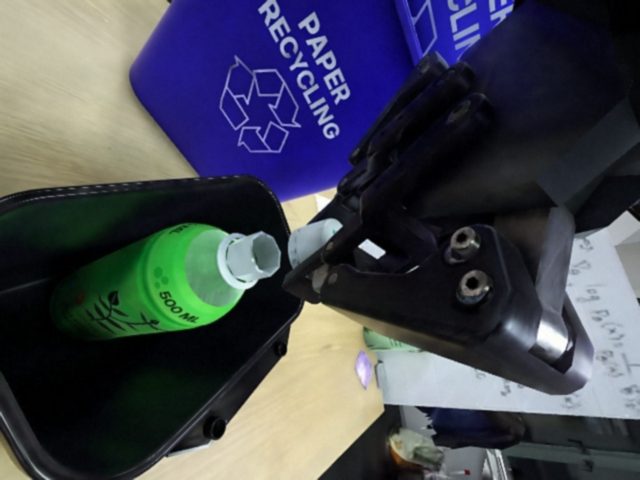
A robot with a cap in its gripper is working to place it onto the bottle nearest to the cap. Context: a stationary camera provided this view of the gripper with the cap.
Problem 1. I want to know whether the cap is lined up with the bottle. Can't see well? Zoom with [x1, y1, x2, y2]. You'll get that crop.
[230, 210, 340, 320]
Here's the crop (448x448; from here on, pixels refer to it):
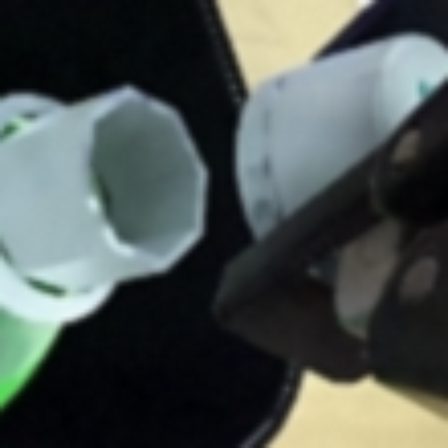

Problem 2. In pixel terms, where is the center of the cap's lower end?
[308, 185]

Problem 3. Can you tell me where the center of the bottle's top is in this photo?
[147, 177]

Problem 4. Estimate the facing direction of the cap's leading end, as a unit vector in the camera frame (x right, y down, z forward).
[-0.83, 0.24, 0.51]

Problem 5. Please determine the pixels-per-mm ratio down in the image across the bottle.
7.7

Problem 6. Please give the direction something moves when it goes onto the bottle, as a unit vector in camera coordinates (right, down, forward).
[-0.84, 0.24, 0.49]

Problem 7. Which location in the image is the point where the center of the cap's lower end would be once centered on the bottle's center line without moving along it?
[257, 146]

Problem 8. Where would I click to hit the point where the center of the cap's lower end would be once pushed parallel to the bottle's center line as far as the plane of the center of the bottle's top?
[201, 213]

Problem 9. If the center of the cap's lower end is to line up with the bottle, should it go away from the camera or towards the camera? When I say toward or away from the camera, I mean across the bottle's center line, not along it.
towards

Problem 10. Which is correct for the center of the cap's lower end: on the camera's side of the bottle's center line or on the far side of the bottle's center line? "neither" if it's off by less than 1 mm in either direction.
far side

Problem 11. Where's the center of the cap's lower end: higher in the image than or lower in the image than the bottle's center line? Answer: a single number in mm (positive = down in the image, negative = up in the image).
+6.5

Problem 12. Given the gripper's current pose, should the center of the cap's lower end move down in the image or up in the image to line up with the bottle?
up

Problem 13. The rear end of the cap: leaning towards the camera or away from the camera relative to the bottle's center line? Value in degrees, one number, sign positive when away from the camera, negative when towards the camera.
-1

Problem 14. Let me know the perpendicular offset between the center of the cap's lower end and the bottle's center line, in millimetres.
10.9 mm
